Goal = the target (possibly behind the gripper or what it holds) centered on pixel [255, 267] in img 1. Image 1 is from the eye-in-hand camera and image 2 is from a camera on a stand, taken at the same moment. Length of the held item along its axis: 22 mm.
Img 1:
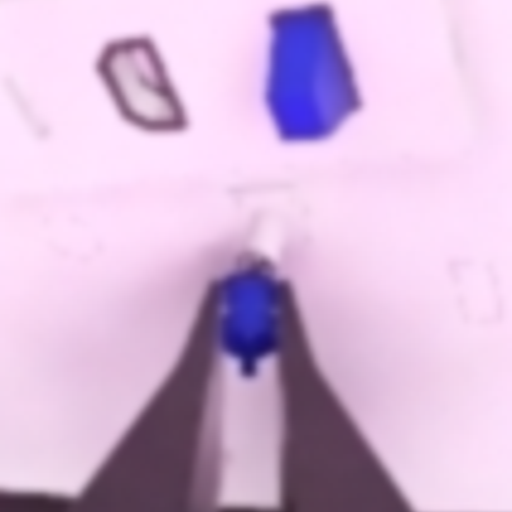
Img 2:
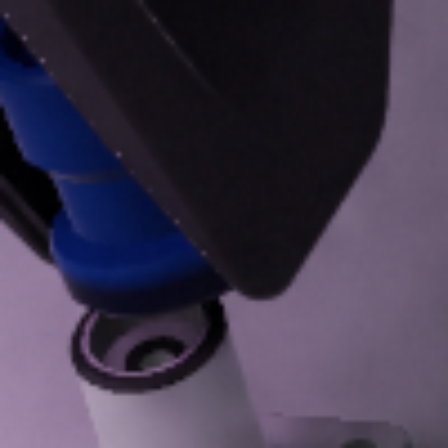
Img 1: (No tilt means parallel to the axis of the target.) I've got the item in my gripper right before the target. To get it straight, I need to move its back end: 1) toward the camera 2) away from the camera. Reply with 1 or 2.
1

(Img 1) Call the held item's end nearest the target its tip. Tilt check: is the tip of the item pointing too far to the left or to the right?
left

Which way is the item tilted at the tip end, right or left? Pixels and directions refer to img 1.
Left

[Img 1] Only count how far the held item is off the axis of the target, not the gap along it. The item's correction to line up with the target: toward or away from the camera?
Toward

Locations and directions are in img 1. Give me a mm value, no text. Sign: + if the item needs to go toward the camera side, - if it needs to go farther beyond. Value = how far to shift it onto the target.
4

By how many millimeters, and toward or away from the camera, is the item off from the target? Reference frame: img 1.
4 mm away from the camera.
